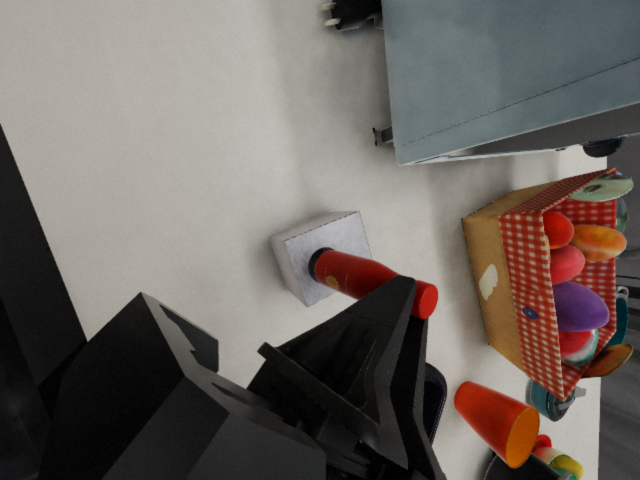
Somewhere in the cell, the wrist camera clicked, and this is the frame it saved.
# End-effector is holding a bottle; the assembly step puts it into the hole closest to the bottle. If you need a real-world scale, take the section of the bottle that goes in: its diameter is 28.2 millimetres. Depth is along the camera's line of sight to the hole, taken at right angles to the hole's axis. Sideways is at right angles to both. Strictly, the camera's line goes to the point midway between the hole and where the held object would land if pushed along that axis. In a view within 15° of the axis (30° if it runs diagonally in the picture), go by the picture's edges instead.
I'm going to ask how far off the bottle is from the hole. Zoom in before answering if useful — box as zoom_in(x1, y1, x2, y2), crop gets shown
zoom_in(250, 160, 470, 380)
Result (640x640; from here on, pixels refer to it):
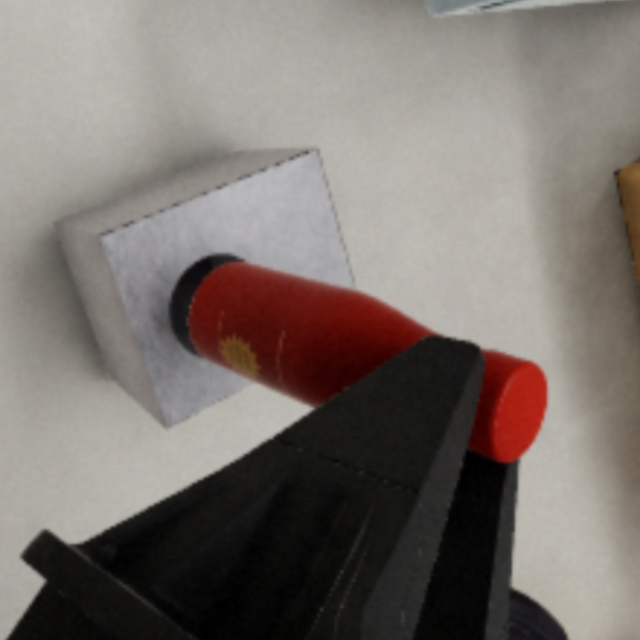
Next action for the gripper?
Swing the bottle's back end 14 deg towards the camera, pivoting on its leading end. Move the bottle 2.3 mm away from the camera. Then slide it straight in.
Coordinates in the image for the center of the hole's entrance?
[219, 306]
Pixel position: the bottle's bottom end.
[226, 312]
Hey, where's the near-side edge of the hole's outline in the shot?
[174, 288]
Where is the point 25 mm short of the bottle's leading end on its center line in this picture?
[294, 336]
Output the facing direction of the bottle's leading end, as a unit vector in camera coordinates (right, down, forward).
[-0.62, -0.14, 0.77]
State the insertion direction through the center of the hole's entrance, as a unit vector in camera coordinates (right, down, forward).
[-0.42, -0.09, 0.90]
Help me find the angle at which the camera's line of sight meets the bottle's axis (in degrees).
43
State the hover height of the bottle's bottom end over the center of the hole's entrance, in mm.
9.2
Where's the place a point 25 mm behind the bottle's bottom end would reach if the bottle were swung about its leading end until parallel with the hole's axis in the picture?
[275, 332]
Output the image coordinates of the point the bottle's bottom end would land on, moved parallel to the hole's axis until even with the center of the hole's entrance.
[212, 305]
